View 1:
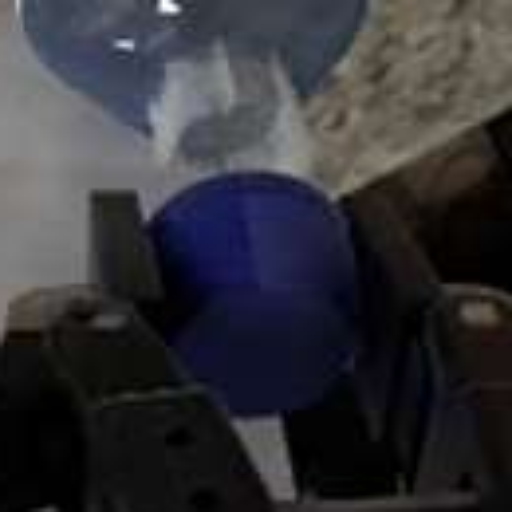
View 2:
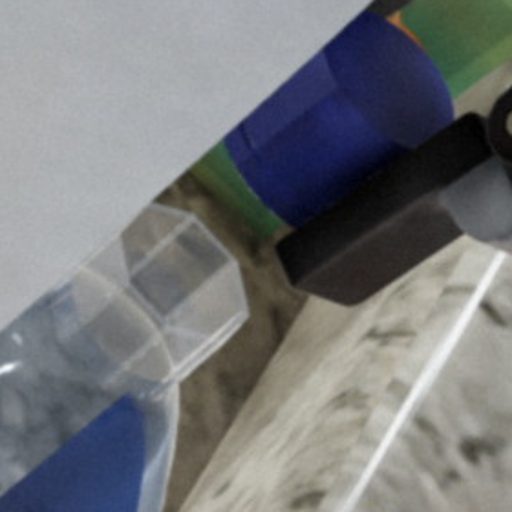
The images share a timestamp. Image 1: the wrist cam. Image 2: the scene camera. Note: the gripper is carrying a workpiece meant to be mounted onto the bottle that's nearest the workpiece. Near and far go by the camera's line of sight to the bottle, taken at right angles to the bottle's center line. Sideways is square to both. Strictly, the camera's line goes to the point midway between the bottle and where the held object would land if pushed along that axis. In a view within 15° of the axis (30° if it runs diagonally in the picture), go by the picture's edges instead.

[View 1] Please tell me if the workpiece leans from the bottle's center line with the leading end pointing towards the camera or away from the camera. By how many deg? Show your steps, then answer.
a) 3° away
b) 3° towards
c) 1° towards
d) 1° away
Leading end at (241, 252)
20 mm back along its center line: (260, 350)
If it were straight, that would be at (261, 354)
The difference has a component of 4.3 px towards the camera
At about 4.78 px/mm, that's 4.3 / 4.78 = 0.9 mm
Its back end leans asin(0.9 / 20) = 3° that way, so its leading end points away from the camera
Answer: a

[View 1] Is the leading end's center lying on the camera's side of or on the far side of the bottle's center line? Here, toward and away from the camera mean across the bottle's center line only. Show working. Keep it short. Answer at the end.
View 1: leading end at (241, 252), bottle at (237, 159)
View 2: leading end at (296, 159), bottle at (181, 272)
Let g be the gap along the axis, d the offset away from view 1's camera, and s the offset to the right in view 1
s ≈ -2.3 mm
In view 1 it looks 13.5 mm out along the axis: 0.65 g + 0.76 d + 0.01 s = 13.5
In view 2 it looks 24.0 mm out along the axis: 0.79 g - 0.6 d - 0.13 s = 24.0
Solving: g = 26.4 mm, d = -4.8 mm
Answer: Camera's side
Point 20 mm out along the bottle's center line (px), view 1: (254, 241)
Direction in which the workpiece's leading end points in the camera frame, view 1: [0.01, -0.60, 0.80]
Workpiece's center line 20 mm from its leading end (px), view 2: (382, 85)
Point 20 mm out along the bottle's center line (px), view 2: (260, 202)
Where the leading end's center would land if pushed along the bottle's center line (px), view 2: (191, 252)
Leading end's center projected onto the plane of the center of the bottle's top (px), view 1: (219, 140)
